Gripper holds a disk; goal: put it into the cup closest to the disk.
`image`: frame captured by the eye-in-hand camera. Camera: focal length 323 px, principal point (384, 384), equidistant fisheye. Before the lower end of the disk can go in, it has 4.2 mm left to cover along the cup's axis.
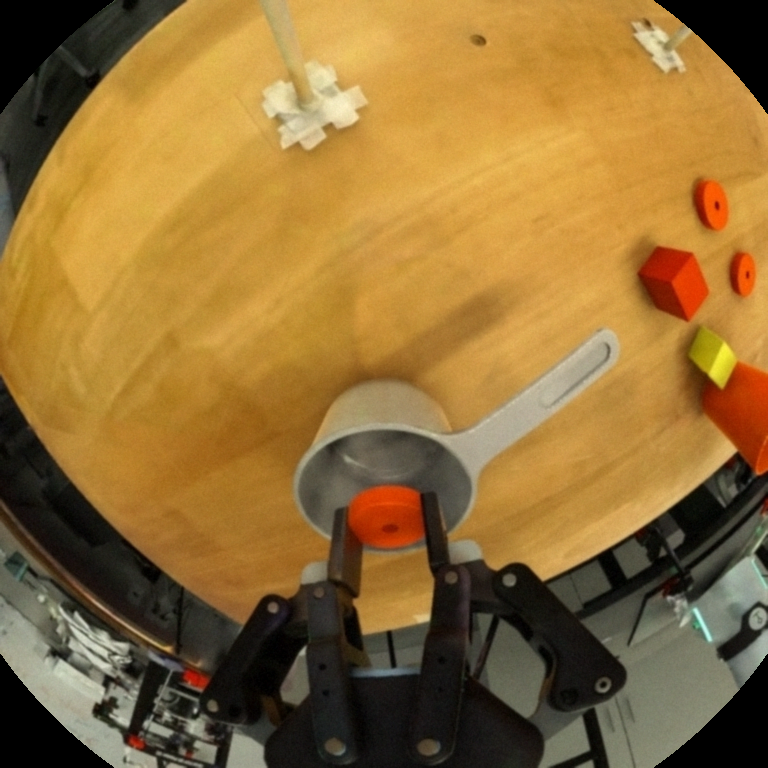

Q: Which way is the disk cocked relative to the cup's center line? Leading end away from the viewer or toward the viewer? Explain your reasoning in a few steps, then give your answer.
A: Leading end at (388, 510)
10 mm back along its center line: (389, 528)
If it were straight, that would be at (388, 526)
The difference has a component of 1.7 px away from the viewer
At about 1.42 px/mm, that's 1.7 / 1.42 = 1.2 mm
Its back end leans asin(1.2 / 10) = 7° that way, so its leading end points toward the viewer
Answer: Toward
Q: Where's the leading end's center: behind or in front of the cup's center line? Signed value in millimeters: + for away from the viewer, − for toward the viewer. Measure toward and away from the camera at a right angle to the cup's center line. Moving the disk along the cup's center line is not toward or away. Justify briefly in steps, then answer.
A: Leading end at (388, 510), cup at (385, 502)
Gap along the axis ≈ 4.2 mm
Pushed straight in, it lands at (388, 503)
Its miss has a component of 1.6 px away from the viewer
Scale that way ≈ 1.46 px/mm
Offset = 1.6 / 1.46 = 1.1 mm
Answer: 1.1
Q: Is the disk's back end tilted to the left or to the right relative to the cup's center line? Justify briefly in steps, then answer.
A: Leading end at (388, 510)
10 mm back along its center line: (389, 528)
If it were straight, that would be at (388, 526)
The difference has a component of 0.8 px to the right
At about 2.31 px/mm, that's 0.8 / 2.31 = 0.3 mm
Its back end leans asin(0.3 / 10) = 2° that way, so its leading end points to the left
Answer: Right
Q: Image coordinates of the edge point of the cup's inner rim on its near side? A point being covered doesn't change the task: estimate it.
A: (384, 429)
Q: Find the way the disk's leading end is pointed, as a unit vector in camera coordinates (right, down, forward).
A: [-0.02, -0.53, 0.85]
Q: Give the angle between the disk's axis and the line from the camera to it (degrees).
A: 54°
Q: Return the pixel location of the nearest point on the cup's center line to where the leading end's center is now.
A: (384, 508)
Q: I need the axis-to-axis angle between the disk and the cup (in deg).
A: 7°
